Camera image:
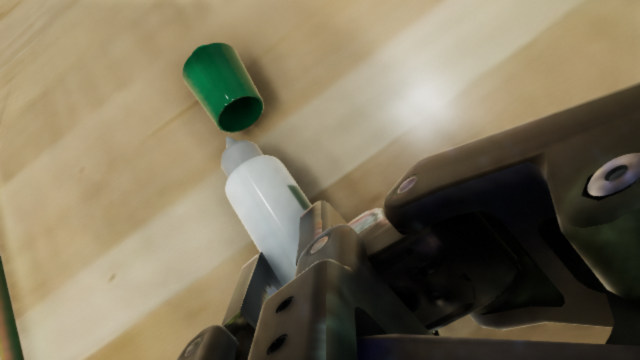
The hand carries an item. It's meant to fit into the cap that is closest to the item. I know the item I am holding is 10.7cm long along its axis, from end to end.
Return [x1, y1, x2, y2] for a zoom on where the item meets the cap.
[120, 60, 330, 270]
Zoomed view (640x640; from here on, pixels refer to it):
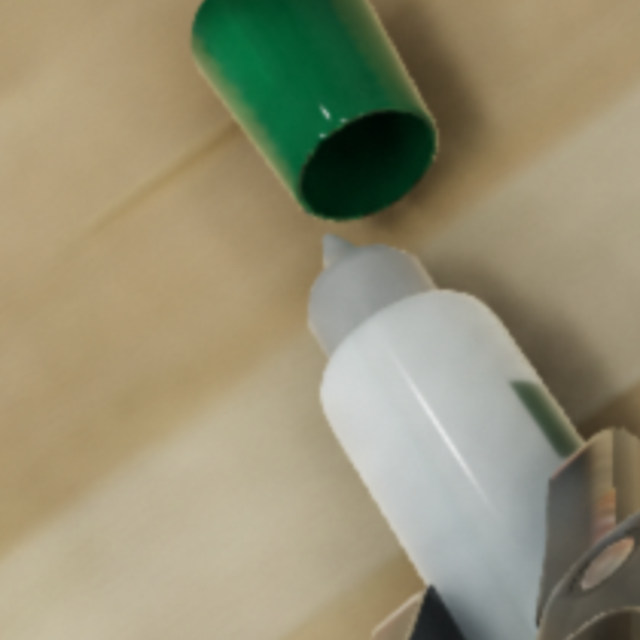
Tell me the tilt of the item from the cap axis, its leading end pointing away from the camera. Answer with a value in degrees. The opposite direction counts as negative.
-1
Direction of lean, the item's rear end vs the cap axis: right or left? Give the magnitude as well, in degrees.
Right, 2 deg
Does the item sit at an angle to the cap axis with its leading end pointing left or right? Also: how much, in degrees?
Left, 2 deg
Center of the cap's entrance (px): (367, 165)
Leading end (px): (327, 237)
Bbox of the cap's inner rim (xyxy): [301, 110, 432, 217]
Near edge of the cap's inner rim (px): (344, 124)
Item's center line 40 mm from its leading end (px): (540, 567)
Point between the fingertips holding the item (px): (576, 614)
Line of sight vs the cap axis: 52 deg
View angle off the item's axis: 54 deg
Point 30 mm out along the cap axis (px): (515, 398)
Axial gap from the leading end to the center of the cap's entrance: 5 mm
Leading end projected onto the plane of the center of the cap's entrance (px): (307, 203)
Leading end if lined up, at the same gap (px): (388, 198)
